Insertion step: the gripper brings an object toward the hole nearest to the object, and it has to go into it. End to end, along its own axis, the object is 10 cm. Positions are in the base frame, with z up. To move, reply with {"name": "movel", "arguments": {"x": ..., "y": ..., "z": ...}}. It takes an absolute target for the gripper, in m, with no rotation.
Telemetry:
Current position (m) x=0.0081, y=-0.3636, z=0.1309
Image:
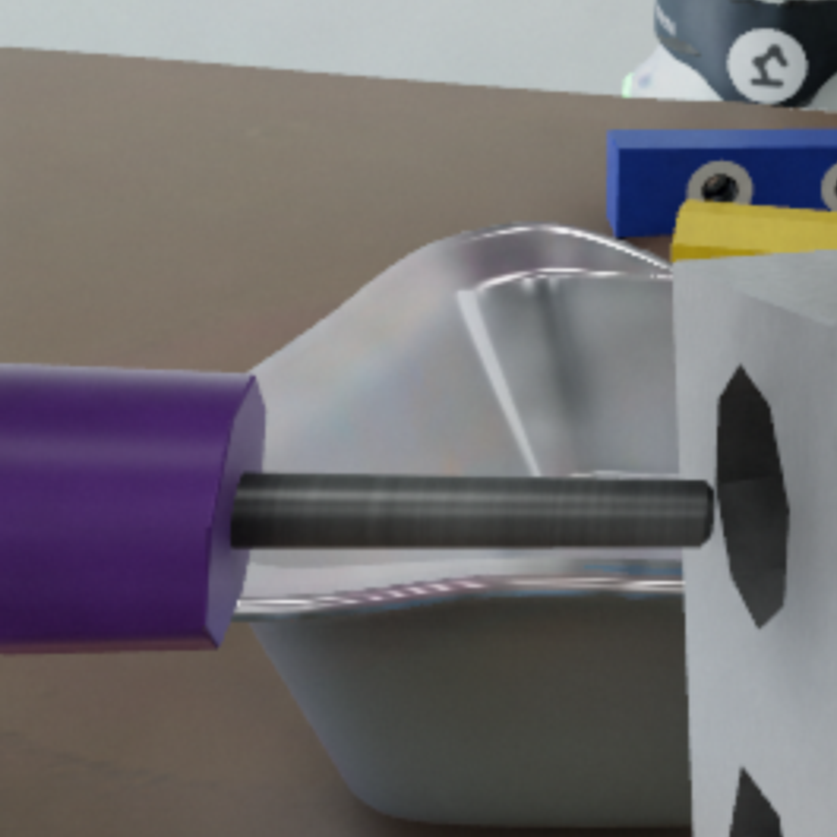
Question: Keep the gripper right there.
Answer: {"name": "movel", "arguments": {"x": 0.0081, "y": -0.3636, "z": 0.1309}}
